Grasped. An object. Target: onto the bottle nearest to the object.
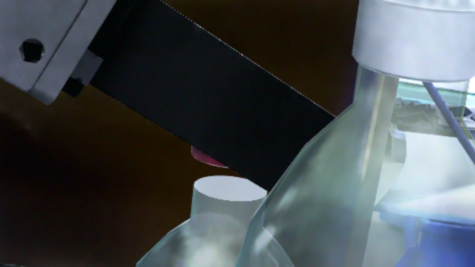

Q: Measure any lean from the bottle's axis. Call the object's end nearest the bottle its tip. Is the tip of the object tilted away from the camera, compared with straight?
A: No
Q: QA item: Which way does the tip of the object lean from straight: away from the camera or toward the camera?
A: The tip leans 4° toward the camera.
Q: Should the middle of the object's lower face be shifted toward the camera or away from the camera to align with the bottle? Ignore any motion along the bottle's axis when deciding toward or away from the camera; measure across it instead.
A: toward
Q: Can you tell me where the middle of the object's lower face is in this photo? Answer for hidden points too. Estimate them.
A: [232, 158]
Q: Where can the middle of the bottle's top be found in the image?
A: [230, 188]
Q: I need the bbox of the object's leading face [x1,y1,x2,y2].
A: [190, 148, 274, 170]
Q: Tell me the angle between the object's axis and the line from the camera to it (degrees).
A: 76°
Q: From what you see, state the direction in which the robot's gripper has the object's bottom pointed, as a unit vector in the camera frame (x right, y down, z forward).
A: [-0.10, 0.97, 0.22]
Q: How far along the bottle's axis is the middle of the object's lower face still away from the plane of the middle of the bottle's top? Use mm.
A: 7 mm
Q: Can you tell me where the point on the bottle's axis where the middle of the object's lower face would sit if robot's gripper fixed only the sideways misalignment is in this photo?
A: [233, 165]
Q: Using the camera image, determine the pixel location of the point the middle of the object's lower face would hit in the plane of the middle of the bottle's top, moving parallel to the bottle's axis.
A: [229, 181]
